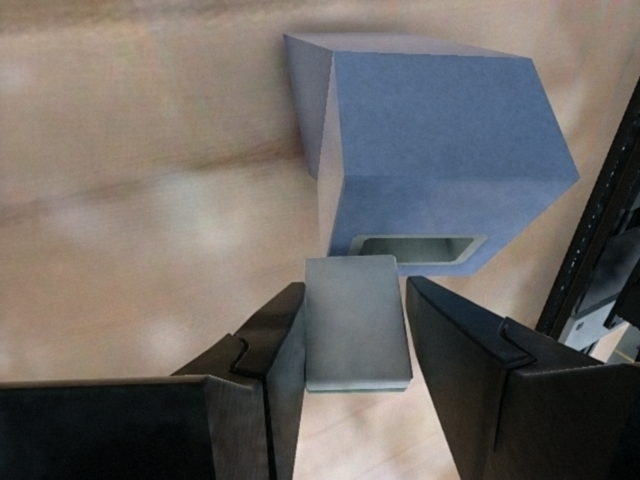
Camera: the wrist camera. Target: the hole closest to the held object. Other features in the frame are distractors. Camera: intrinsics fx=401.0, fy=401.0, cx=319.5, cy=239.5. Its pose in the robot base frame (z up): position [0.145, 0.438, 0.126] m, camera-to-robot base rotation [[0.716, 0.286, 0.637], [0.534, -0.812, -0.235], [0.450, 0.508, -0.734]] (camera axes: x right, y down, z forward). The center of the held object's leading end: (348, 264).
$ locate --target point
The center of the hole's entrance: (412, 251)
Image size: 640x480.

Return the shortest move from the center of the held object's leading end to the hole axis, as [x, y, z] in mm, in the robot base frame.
[12.0, 11.2, 8.3]
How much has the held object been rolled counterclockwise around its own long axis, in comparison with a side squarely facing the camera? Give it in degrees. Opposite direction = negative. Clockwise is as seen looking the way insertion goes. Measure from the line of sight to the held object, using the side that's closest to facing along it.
-4
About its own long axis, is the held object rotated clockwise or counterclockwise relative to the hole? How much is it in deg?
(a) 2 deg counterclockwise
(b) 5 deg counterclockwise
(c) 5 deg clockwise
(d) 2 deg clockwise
b
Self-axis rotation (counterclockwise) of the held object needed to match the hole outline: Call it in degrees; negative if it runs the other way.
-5
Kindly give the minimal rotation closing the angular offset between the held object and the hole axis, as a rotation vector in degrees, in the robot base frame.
[4, 5, 4]
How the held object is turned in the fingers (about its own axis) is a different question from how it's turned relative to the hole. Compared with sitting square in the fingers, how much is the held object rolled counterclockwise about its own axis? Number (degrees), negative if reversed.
0
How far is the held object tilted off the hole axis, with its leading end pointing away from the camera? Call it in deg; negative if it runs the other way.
8
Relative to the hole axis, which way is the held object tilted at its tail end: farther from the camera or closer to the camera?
Closer
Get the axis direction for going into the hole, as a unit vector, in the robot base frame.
[0.00, 0.59, -0.80]
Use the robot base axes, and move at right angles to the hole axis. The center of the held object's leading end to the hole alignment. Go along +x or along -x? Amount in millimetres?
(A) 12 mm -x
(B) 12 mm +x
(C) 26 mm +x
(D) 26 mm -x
B
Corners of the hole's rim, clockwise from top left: (365, 238), (476, 237), (453, 262), (355, 263)
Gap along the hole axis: 3 mm
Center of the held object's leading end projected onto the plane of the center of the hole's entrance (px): (348, 255)
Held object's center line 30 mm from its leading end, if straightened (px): (358, 374)
